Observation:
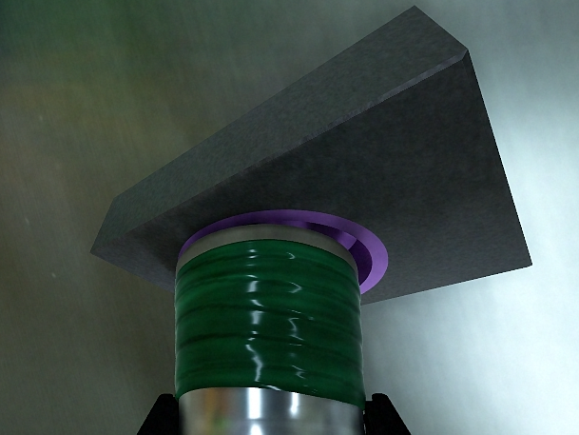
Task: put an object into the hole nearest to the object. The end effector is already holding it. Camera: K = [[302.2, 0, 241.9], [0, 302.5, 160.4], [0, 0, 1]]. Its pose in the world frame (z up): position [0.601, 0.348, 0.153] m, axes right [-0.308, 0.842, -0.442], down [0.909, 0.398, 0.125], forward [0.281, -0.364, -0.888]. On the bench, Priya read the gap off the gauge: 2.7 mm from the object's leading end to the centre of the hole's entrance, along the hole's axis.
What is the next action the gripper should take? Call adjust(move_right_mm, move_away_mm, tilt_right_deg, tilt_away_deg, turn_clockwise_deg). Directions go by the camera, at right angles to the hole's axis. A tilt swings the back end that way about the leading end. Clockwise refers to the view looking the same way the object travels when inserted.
adjust(5.0, 3.6, 0, 1, 0)
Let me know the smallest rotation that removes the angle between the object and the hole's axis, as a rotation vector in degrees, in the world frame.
[0, 1, 0]
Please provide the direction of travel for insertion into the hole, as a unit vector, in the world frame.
[-0.43, -0.51, -0.75]
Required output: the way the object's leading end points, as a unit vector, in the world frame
[-0.41, -0.51, -0.76]
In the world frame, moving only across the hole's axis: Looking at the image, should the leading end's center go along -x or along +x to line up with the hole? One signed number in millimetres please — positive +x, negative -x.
1.1
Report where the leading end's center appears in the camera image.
(265, 275)
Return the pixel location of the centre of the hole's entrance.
(280, 272)
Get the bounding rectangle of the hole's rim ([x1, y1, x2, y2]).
[192, 221, 371, 307]
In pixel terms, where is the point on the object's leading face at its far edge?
(267, 311)
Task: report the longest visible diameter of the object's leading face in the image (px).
179
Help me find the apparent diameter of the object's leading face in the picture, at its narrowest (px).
89
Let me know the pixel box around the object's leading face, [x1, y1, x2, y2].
[177, 222, 356, 311]
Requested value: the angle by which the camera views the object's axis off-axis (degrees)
63
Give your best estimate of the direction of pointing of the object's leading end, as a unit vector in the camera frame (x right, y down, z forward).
[0.04, -0.67, 0.74]
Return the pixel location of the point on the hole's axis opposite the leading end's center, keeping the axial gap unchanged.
(280, 280)
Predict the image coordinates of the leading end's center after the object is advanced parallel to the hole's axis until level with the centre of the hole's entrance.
(265, 267)
